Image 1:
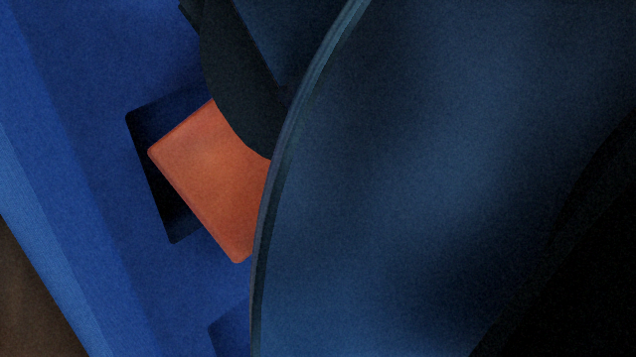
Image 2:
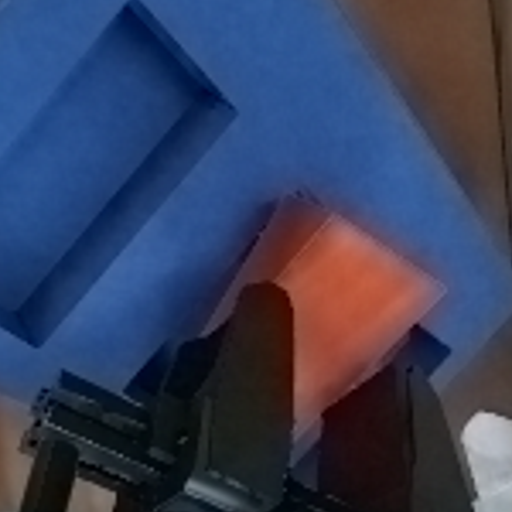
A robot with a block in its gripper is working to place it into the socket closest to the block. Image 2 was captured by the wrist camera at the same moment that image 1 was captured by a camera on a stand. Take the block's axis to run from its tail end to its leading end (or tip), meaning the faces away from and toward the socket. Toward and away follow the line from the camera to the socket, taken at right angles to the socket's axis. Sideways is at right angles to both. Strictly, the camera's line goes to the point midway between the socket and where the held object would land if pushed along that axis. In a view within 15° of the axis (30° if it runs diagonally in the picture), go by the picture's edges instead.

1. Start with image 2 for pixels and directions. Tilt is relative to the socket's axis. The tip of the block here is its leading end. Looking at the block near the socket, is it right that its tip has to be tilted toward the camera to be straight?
Yes
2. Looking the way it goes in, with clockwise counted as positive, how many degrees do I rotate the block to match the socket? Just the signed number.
+10
